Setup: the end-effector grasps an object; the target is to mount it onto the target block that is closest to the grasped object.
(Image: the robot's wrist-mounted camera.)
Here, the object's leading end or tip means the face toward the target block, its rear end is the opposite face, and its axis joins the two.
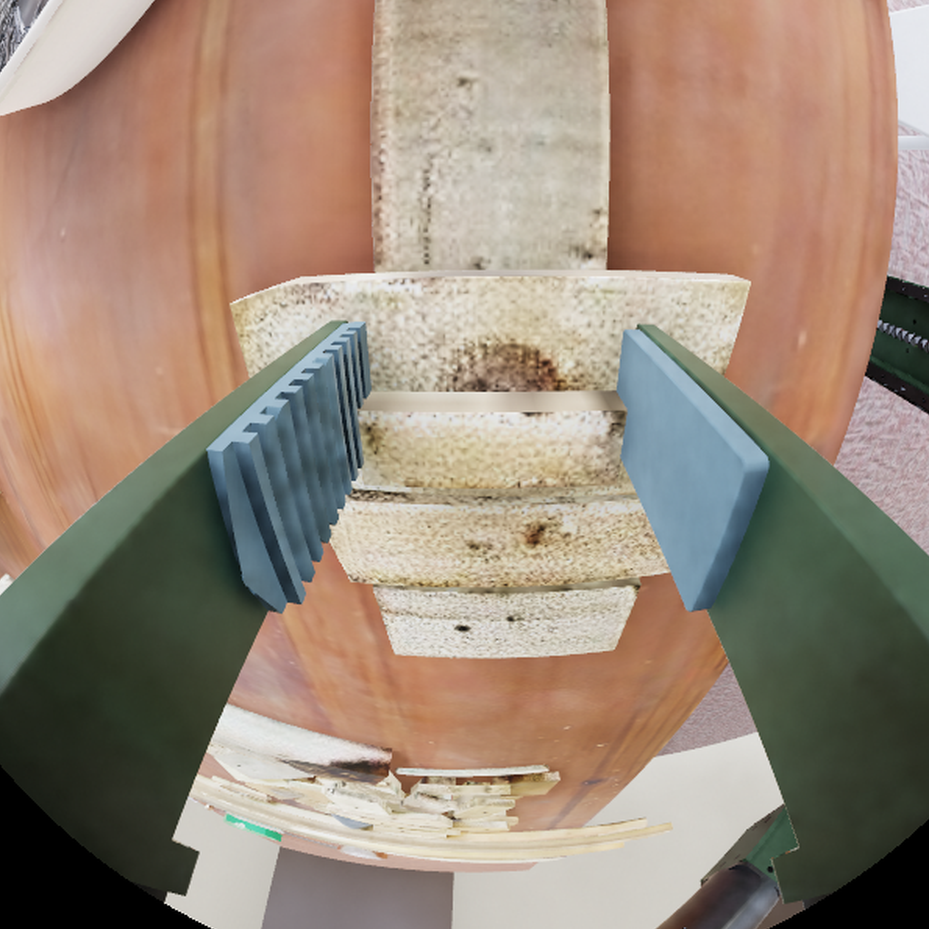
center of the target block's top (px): (490, 402)
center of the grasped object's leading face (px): (490, 428)
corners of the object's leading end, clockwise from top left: (363, 390), (618, 389), (608, 460), (373, 461)
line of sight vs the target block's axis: 25°
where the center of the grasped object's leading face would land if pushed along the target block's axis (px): (490, 425)
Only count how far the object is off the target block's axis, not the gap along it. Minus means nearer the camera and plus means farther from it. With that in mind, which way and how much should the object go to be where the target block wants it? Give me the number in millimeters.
-5.0 mm
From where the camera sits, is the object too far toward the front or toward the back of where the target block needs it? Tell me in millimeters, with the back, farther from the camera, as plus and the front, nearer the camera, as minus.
+5.0 mm
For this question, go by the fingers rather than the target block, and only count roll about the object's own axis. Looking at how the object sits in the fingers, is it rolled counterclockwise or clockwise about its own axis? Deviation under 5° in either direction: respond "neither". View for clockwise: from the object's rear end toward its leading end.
neither
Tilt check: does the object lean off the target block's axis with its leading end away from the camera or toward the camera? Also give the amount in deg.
1° toward
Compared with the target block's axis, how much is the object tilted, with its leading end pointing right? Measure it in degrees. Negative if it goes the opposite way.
0
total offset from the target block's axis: 5.0 mm
